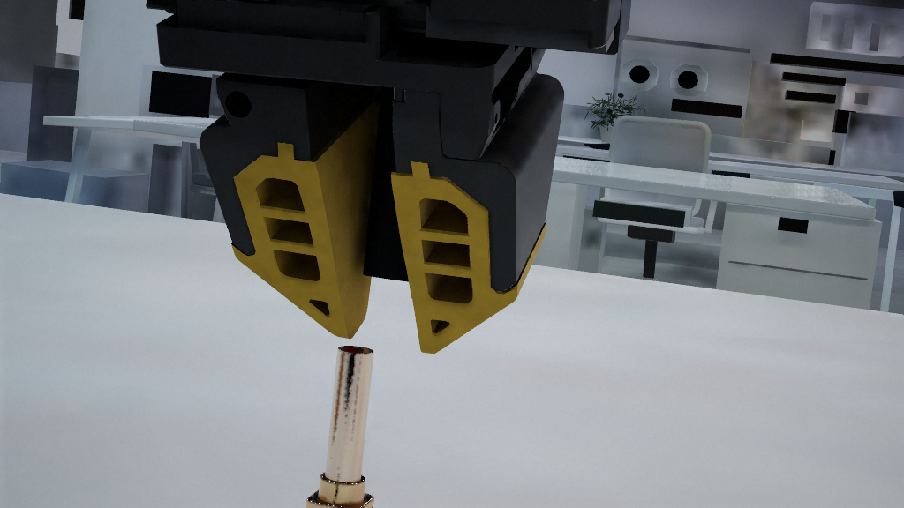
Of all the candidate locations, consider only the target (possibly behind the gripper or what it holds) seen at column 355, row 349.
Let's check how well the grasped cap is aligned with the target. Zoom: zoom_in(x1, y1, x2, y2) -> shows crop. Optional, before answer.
zoom_in(310, 200, 510, 400)
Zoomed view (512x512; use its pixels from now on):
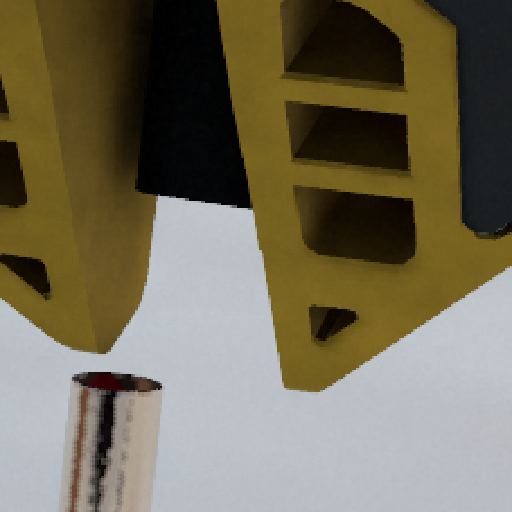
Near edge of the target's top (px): (115, 391)
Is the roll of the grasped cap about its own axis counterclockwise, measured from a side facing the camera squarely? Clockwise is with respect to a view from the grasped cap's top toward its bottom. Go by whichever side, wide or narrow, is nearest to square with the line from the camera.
No
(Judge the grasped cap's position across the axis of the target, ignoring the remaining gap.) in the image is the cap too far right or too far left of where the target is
too far right
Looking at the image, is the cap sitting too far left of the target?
No
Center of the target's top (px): (117, 381)
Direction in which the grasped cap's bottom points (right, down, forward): [-0.10, 0.99, 0.12]
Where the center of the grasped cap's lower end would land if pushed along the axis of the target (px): (203, 395)
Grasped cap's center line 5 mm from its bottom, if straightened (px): (229, 142)
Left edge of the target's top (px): (70, 377)
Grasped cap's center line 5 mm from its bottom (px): (229, 142)
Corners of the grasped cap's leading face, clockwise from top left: (126, 191), (177, 176), (318, 196), (274, 212)
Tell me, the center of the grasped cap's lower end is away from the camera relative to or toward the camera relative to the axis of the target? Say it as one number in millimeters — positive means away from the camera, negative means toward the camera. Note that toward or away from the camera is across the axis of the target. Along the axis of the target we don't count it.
-2.5
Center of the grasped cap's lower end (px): (224, 193)
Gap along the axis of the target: 19.9 mm
